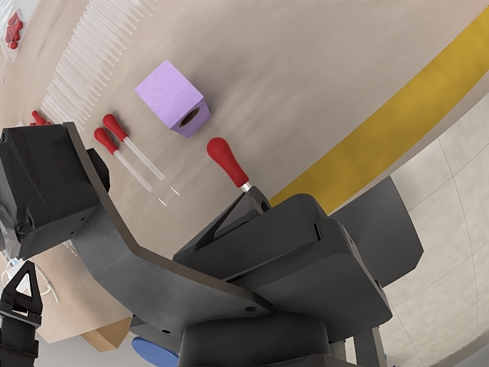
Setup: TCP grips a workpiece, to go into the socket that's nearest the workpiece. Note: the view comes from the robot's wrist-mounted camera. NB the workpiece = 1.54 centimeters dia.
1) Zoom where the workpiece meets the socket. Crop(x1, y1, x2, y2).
crop(170, 100, 290, 220)
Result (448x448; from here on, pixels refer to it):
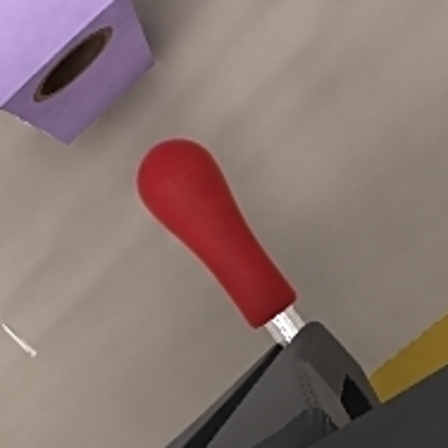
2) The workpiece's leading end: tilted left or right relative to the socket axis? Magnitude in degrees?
7 degrees right
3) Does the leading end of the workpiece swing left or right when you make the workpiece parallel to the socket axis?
left
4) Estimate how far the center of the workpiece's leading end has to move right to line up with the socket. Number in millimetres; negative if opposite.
-0.3
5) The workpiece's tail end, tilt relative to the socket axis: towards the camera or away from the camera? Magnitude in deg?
0 degrees
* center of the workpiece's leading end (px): (153, 146)
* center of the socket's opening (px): (73, 65)
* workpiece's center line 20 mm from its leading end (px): (218, 235)
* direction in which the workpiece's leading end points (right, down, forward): [-0.59, -0.80, -0.12]
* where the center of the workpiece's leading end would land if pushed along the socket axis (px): (75, 64)
